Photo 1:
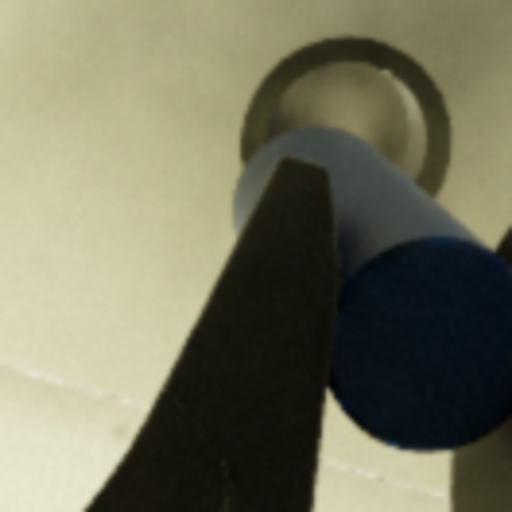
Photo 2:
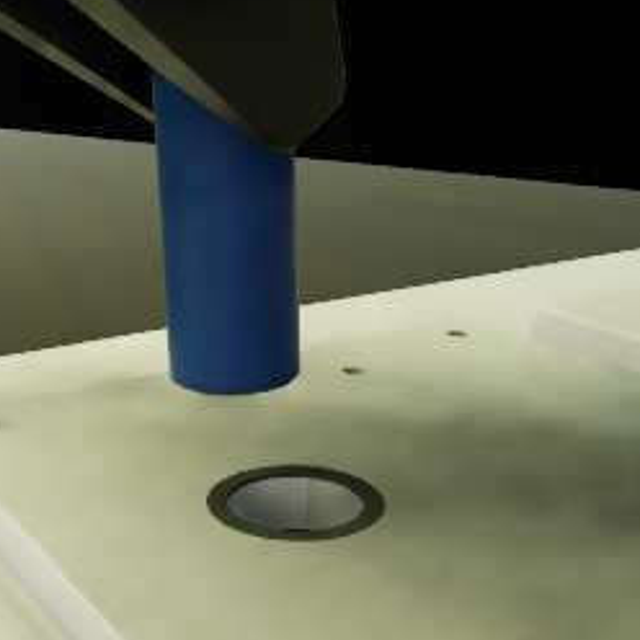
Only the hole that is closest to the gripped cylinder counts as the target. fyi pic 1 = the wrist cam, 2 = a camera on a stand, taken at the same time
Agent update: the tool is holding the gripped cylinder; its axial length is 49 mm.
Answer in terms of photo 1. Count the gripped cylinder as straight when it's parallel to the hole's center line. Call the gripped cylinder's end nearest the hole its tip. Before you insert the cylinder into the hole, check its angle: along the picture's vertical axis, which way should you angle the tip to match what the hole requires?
Down
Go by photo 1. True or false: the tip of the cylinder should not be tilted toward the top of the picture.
True
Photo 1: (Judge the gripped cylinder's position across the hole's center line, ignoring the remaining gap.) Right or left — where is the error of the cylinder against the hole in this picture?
Left
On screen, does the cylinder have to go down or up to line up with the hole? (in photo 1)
Up
